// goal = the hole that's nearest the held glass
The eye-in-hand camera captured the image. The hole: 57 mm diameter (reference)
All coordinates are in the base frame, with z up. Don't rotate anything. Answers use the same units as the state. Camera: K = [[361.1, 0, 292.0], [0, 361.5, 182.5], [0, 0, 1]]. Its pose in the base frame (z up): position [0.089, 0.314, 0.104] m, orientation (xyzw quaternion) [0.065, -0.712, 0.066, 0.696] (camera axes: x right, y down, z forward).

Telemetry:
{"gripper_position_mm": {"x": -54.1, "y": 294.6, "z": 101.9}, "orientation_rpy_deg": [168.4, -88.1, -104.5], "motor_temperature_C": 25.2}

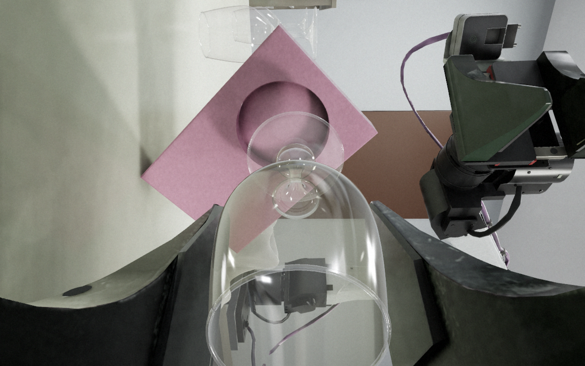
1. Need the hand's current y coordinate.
294.6

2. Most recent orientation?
[168.4, -88.1, -104.5]

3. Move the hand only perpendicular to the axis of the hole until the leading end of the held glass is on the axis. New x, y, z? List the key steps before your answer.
Now at {"x": -54.1, "y": 294.6, "z": 101.9}
Move by {"x": 7.1, "y": -9.6, "z": -7.8}
x: -54.1 + 7.1 = -47.0
y: 294.6 - 9.6 = 285.0
z: 101.9 - 7.8 = 94.1
So: {"x": -47.0, "y": 285.0, "z": 94.1}
